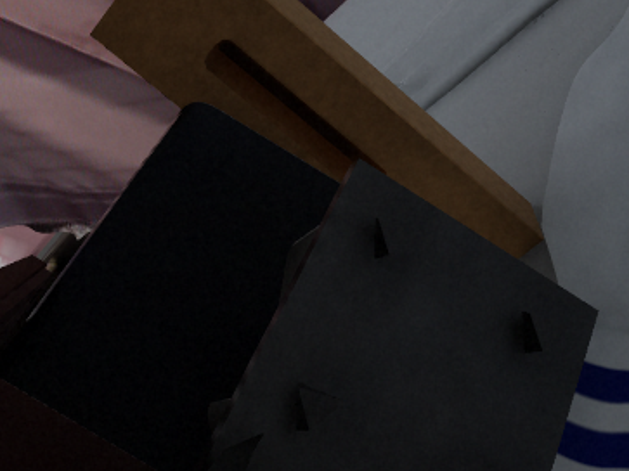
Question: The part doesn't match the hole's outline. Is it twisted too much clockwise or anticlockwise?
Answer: anticlockwise
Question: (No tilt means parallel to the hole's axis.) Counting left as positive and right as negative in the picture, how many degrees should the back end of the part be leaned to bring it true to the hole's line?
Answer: -4.4°
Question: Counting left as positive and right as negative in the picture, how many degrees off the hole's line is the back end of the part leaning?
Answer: 4.4°
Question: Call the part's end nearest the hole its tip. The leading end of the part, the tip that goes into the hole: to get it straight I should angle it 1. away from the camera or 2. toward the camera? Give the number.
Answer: 1
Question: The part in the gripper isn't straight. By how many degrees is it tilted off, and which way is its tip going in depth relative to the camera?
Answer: 7.9°, tip toward the camera
